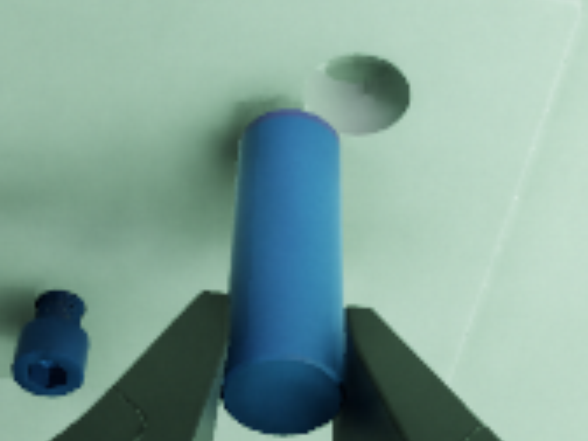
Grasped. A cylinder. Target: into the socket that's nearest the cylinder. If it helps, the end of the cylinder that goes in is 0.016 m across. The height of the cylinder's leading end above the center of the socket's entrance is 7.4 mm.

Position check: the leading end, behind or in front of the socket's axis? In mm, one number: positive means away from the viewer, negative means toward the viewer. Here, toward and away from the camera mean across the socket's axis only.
4.1

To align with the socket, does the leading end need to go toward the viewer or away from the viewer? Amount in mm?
toward, 4.1 mm

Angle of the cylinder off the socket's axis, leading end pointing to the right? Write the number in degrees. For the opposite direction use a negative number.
-0.2

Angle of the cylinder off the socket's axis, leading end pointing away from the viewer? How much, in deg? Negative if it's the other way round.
1.3

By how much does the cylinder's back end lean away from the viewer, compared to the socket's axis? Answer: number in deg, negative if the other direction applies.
-1.3
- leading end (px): (289, 146)
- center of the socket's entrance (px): (356, 96)
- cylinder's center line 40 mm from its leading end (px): (284, 343)
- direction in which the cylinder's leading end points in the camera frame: [0.01, -0.58, 0.82]
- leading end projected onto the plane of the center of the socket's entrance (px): (290, 115)
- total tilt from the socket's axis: 1.3°
